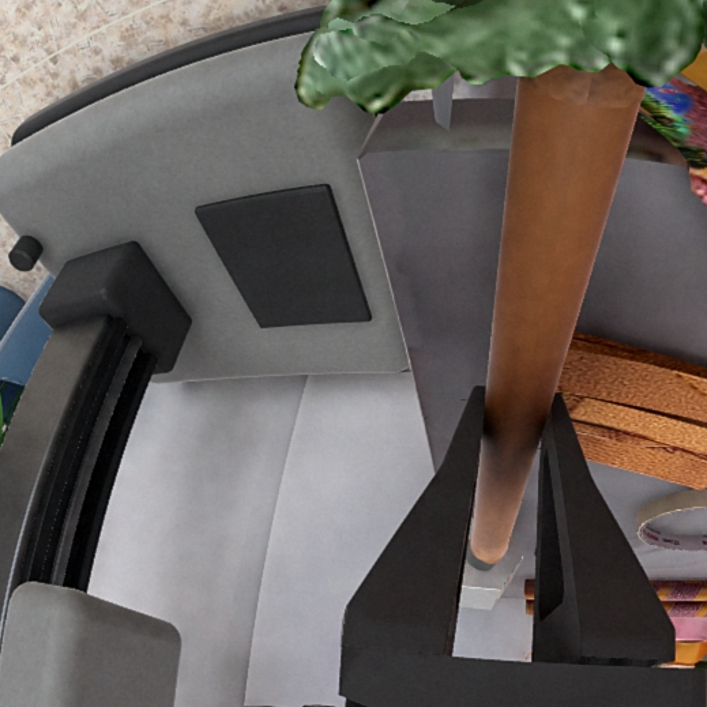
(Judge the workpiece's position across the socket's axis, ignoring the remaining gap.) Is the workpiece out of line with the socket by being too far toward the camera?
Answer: Yes
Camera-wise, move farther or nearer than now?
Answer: Farther
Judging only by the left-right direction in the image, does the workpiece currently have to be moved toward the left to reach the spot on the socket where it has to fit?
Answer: Yes
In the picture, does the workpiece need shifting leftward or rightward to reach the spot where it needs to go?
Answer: It needs shifting leftward.
